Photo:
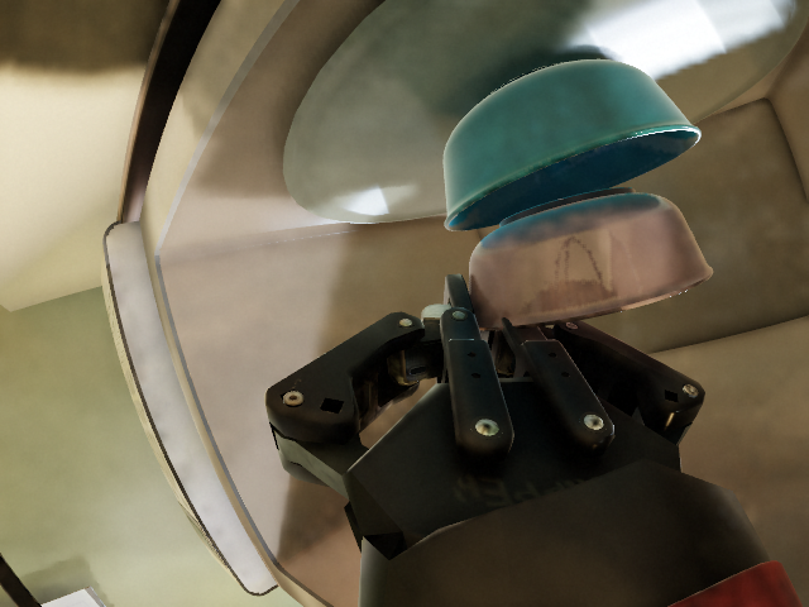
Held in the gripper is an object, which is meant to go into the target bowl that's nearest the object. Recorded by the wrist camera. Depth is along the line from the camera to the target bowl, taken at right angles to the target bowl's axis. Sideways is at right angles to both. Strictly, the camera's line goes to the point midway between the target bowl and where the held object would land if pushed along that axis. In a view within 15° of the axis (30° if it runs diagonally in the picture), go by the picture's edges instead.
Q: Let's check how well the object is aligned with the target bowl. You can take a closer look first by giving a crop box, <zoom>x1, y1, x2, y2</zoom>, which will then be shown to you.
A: <zoom>329, 0, 809, 480</zoom>
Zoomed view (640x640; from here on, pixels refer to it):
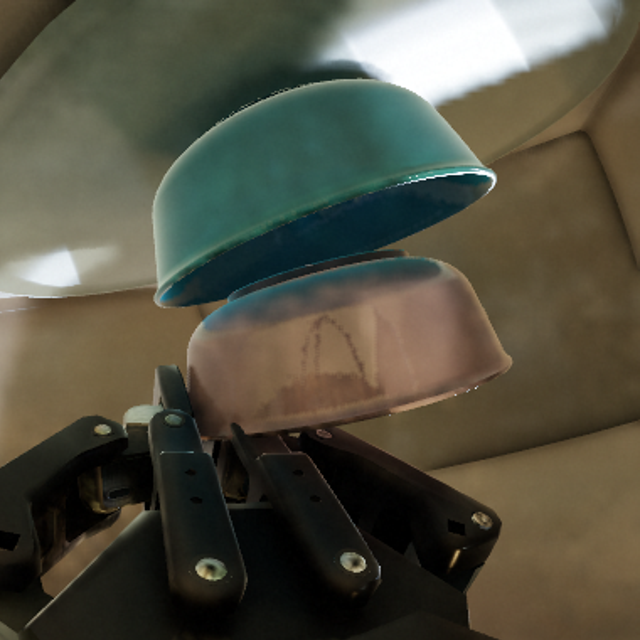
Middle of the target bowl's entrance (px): [328, 246]
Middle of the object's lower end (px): [317, 275]
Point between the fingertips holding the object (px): [181, 390]
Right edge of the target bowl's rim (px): [483, 192]
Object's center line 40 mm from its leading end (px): [345, 391]
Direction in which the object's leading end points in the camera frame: [-0.24, -0.97, -0.03]
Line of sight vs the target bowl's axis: 82°
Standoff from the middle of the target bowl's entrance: 0.63 cm
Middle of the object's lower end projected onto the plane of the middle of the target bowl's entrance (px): [310, 258]

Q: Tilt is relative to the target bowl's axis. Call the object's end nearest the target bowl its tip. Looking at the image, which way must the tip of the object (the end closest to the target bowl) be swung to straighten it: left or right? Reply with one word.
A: left

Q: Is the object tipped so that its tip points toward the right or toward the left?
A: Its tip points toward the right.

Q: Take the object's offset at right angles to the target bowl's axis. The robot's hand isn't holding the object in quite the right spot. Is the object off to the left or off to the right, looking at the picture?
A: It's off to the left.

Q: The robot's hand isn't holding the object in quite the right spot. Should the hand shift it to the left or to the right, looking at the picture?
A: It should shift it to the right.

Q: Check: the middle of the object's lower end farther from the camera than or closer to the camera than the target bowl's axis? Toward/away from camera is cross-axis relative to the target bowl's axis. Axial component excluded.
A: Farther
